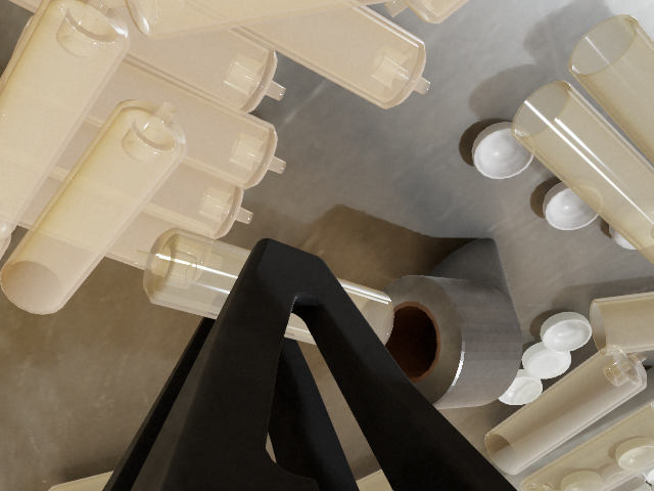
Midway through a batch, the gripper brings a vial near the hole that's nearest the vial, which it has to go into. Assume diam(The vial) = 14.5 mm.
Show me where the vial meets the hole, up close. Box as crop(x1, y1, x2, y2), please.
crop(130, 91, 530, 491)
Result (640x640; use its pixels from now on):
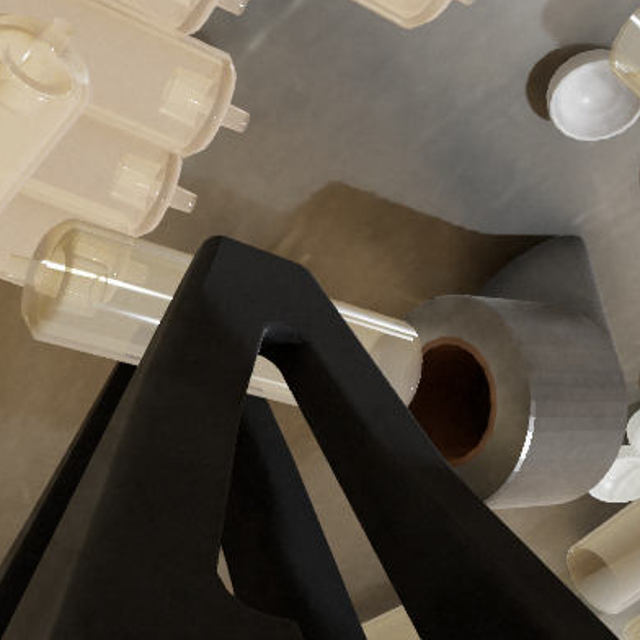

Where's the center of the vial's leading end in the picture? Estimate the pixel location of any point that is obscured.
(390, 374)

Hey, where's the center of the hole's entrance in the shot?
(446, 401)

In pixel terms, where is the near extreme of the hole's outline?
(491, 403)

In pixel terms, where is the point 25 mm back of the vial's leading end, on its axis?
(229, 328)

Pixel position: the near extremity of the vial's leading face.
(423, 372)

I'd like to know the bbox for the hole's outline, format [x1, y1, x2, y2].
[405, 343, 490, 460]

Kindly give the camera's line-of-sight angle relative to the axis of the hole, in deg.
42

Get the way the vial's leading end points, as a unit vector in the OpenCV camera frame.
[0.83, 0.28, 0.49]

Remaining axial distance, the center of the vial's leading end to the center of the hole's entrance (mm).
3.3 mm

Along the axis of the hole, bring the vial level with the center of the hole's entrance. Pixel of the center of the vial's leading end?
(407, 374)

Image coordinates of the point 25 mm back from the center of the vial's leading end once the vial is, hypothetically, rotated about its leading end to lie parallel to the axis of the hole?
(243, 369)

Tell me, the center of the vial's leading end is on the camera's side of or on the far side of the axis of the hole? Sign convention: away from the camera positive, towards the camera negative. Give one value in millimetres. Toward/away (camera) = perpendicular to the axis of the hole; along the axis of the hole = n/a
7.1

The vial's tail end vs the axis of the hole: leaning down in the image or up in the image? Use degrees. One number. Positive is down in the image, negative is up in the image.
-12

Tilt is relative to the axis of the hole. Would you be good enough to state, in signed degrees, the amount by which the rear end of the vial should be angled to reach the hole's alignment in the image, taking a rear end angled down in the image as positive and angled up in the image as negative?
+12°

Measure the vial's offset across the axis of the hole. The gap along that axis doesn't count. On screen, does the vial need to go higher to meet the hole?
No

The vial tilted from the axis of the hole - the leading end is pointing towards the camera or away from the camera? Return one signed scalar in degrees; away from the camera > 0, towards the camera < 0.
-9

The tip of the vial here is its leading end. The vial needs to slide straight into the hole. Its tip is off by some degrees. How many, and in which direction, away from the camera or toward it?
9 degrees, toward the camera.
